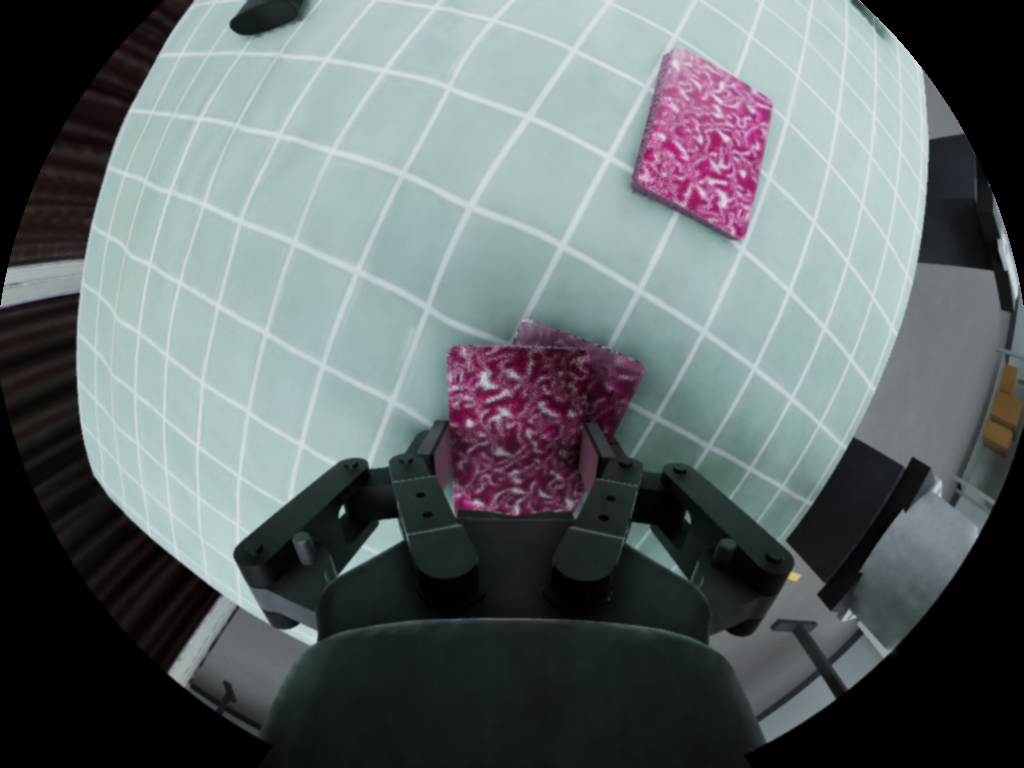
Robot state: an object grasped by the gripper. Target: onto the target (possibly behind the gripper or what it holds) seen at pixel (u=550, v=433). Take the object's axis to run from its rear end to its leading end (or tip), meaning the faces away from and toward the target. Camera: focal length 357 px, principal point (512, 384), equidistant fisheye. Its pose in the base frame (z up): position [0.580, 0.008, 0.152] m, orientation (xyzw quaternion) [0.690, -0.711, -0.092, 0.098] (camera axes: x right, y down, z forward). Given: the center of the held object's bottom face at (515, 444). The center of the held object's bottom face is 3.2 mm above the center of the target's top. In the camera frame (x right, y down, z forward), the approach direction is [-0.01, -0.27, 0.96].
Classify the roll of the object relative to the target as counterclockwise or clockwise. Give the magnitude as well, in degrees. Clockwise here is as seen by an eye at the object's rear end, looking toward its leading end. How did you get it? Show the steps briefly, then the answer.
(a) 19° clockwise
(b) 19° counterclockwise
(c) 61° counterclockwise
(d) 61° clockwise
Across its leading end, its midline runs from (450, 442) to (580, 444)
Matched to the target, that would run from (453, 422) to (575, 463)
So it's rolled about 19° counterclockwise
Final answer: b
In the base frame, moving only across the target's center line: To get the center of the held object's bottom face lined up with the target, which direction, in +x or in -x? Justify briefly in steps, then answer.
Move right ≈ 16.0 mm, along [0.14, -0.99, 0.00]
Move away from the camera ≈ -1.1 mm, along [-0.99, -0.14, 0.00]
x: 16.0 × 0.14 + -1.1 × -0.99 = 3.3 mm
Final answer: +x
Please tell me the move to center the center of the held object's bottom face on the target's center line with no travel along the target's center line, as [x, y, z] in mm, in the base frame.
[3.4, -15.7, 0.0]
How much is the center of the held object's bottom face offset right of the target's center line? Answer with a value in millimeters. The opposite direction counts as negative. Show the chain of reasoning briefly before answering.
Leading end at (515, 444), target at (550, 433)
Gap along the axis ≈ 3.2 mm
Pushed straight on, it lands at (515, 441)
Its miss has a component of 35.5 px left
Scale that way ≈ 2.21 px/mm
Offset = 35.5 / 2.21 = 16.1 mm
Final answer: -16.1
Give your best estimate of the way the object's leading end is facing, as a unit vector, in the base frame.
[0.00, -0.02, -1.00]
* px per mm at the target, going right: 2.2
